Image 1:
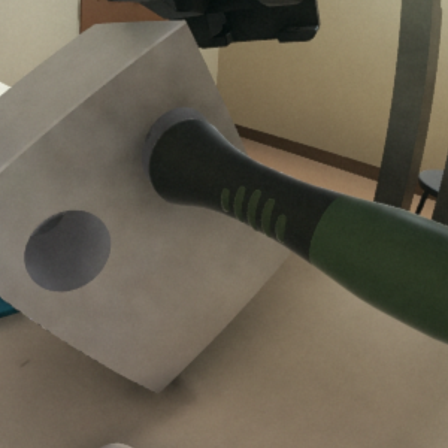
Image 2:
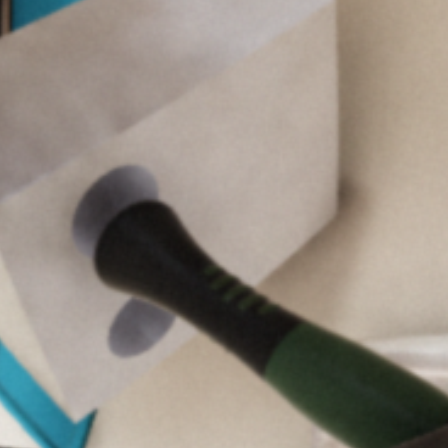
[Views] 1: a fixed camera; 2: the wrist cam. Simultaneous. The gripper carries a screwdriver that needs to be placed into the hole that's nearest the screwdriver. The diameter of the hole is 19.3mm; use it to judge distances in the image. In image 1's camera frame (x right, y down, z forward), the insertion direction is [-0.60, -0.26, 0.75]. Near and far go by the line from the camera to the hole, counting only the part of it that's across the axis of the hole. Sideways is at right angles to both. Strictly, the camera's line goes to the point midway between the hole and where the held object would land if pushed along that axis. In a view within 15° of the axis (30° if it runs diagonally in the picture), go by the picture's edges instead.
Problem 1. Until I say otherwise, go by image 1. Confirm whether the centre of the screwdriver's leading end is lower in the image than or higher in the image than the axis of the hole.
lower
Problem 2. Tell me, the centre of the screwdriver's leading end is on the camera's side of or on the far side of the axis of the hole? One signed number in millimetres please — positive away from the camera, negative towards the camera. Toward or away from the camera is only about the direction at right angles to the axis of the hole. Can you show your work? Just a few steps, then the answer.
Image 1: leading end at [180, 158], hole at [179, 150]
Image 2: leading end at [128, 239], hole at [116, 213]
Let g be the gap along the axis, d the offset away from image 1's camera, and s the offset downward in image 1
s ≈ 1.6 mm
In image 1 it looks 0.9 mm out along the axis: 0.63 g + 0.78 d - 0.01 s = 0.9
In image 2 it looks 2.5 mm across the axis (down is positive): -1.0 d = 2.5
Solving: g = 4.5 mm, d = -2.5 mm
Final answer: -2.5
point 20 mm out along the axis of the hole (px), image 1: [243, 179]
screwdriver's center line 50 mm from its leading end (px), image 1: [411, 268]
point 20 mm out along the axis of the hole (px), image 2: [192, 269]
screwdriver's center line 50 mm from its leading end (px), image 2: [361, 398]
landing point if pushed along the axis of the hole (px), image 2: [113, 227]
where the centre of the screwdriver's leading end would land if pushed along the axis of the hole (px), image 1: [168, 153]
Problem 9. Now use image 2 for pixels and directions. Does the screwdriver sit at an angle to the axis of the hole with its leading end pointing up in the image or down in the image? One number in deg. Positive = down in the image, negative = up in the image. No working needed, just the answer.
1
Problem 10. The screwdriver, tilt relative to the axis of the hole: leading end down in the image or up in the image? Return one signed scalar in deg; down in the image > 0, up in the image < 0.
1
